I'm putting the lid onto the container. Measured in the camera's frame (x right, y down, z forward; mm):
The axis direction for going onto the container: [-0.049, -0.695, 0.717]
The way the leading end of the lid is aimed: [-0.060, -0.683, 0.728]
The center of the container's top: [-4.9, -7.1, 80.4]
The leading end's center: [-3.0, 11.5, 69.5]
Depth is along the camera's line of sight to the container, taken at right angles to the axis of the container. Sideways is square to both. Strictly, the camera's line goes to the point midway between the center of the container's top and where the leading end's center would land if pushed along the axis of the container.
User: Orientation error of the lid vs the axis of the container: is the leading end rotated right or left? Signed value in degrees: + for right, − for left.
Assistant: -0.6
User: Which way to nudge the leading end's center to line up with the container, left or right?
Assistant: Left
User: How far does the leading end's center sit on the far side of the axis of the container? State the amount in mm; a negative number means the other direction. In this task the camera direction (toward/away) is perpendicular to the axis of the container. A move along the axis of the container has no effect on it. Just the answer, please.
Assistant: 5.7
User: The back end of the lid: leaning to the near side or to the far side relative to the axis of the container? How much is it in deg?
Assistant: 0.9 degrees to the near side
